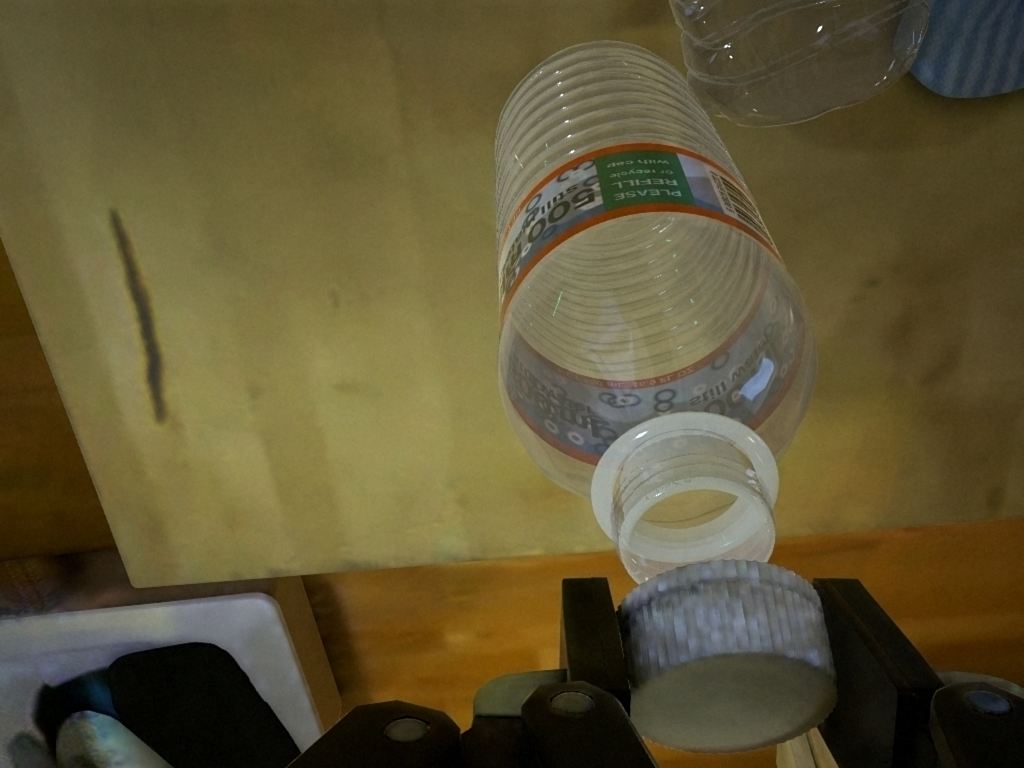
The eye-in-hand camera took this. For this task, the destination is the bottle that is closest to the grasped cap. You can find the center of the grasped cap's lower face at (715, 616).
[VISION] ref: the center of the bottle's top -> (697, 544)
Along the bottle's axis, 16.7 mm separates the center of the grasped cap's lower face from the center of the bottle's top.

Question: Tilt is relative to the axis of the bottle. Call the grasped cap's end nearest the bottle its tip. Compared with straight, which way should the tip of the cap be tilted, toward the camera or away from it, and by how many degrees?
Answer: Away from the camera, 13°

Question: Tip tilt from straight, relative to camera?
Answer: 13° toward the camera.

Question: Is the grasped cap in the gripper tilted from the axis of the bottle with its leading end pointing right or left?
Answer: Right

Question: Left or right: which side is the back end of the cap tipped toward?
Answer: Left

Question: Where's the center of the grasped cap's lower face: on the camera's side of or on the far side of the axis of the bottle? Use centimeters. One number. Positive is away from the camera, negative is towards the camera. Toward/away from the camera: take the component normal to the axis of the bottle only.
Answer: -0.03

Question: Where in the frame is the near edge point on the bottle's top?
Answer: (683, 484)

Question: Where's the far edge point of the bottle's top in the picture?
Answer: (710, 600)

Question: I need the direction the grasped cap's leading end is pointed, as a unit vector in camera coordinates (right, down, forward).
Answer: [-0.01, -0.72, 0.70]

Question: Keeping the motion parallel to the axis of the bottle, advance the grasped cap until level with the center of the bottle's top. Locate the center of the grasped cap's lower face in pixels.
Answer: (698, 542)

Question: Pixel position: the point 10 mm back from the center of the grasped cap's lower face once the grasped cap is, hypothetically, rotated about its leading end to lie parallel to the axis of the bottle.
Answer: (727, 667)

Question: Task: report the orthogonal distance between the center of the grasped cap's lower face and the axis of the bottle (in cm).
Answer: 0.04
